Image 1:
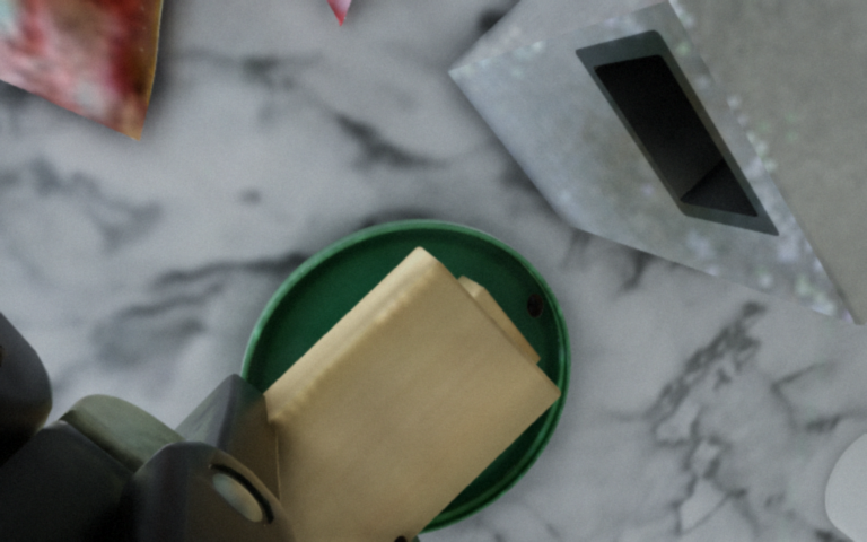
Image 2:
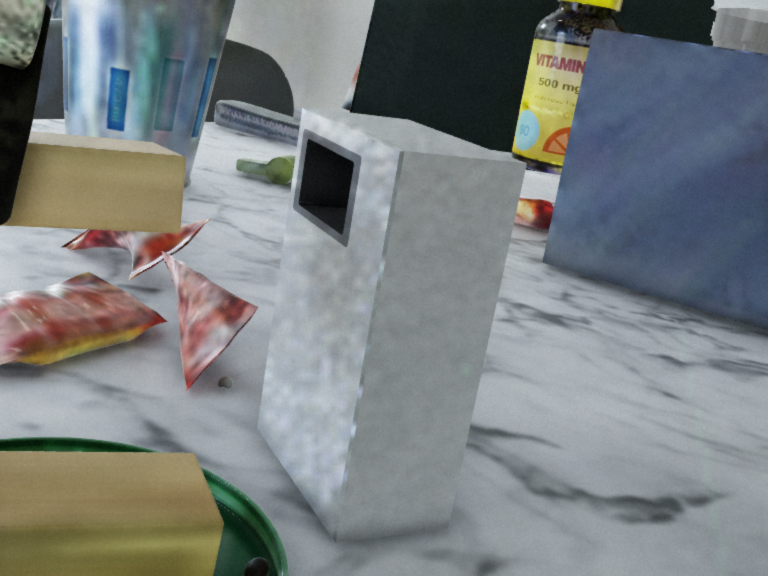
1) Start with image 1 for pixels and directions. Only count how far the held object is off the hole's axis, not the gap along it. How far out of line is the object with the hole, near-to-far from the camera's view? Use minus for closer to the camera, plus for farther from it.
+2.8 mm
